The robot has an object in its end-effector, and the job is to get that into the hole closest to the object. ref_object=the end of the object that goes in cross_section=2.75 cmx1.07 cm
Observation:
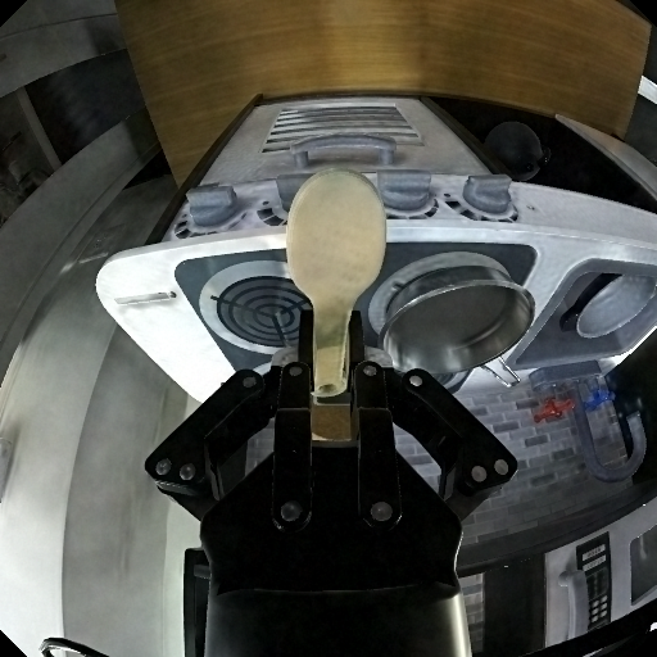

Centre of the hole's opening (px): (338, 394)
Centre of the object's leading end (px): (326, 391)
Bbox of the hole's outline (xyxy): [316, 386, 359, 403]
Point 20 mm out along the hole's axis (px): (340, 383)
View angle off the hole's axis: 23°
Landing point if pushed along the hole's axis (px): (326, 391)
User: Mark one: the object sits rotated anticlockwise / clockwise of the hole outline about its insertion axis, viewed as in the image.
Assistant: anticlockwise
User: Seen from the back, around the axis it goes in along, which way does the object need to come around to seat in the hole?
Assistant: Clockwise
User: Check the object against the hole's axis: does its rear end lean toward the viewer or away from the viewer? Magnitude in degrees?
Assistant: Away, 4°
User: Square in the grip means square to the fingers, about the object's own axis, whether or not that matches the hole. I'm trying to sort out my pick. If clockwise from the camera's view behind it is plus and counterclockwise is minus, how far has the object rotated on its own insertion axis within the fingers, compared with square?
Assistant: -7°
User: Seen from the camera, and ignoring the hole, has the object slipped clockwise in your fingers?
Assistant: No
